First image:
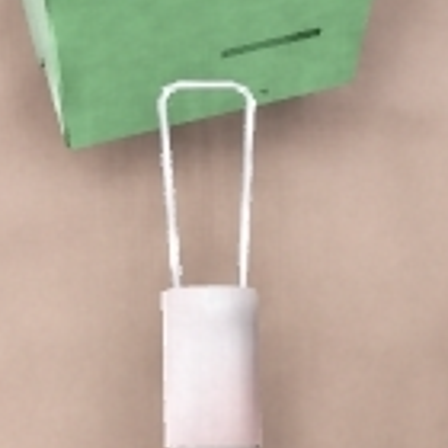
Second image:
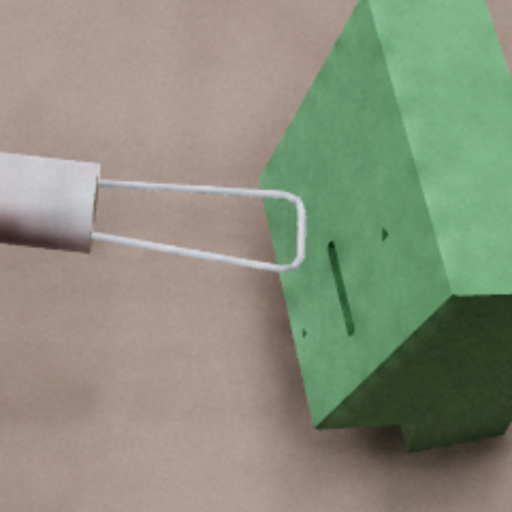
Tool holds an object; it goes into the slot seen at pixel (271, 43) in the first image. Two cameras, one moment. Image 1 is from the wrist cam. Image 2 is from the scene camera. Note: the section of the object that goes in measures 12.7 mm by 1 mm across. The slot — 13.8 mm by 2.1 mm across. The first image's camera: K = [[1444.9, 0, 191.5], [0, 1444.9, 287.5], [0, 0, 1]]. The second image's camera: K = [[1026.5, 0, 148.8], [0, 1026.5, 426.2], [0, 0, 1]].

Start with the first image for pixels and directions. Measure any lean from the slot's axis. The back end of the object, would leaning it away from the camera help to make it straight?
No
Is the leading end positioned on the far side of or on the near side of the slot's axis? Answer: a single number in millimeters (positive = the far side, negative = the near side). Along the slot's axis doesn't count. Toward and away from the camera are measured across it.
0.2
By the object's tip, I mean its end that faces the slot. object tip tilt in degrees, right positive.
15
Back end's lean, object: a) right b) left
b
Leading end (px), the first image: (205, 80)
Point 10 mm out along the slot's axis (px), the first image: (293, 108)
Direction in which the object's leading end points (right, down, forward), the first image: [-0.02, -0.98, 0.20]
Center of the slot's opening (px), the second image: (340, 288)
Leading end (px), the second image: (305, 234)
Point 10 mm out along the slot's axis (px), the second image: (269, 290)
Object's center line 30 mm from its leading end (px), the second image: (84, 209)
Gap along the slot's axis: 2.0 mm
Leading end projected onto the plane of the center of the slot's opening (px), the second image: (319, 234)
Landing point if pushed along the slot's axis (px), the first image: (201, 67)
